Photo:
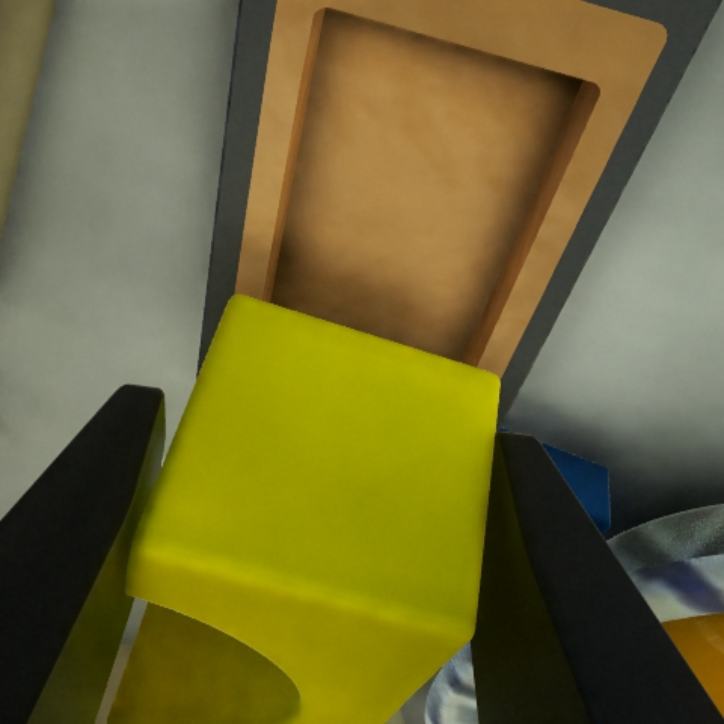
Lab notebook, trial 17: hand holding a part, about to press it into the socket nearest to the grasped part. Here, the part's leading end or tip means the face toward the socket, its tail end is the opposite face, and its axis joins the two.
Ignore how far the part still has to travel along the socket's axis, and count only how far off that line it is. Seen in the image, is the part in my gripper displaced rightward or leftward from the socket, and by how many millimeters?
Leftward, 4.7 mm

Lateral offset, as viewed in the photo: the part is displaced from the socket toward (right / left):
Left

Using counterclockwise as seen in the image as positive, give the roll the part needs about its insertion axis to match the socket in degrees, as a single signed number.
4

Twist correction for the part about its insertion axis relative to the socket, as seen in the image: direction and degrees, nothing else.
counterclockwise 4°

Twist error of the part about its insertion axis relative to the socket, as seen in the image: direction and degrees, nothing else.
clockwise 4°

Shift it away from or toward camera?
Toward

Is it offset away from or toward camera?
Away

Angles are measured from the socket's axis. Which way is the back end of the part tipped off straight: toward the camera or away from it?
The back end is tipped away from the camera.

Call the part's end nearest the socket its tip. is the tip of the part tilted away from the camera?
no

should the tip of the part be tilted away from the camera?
yes
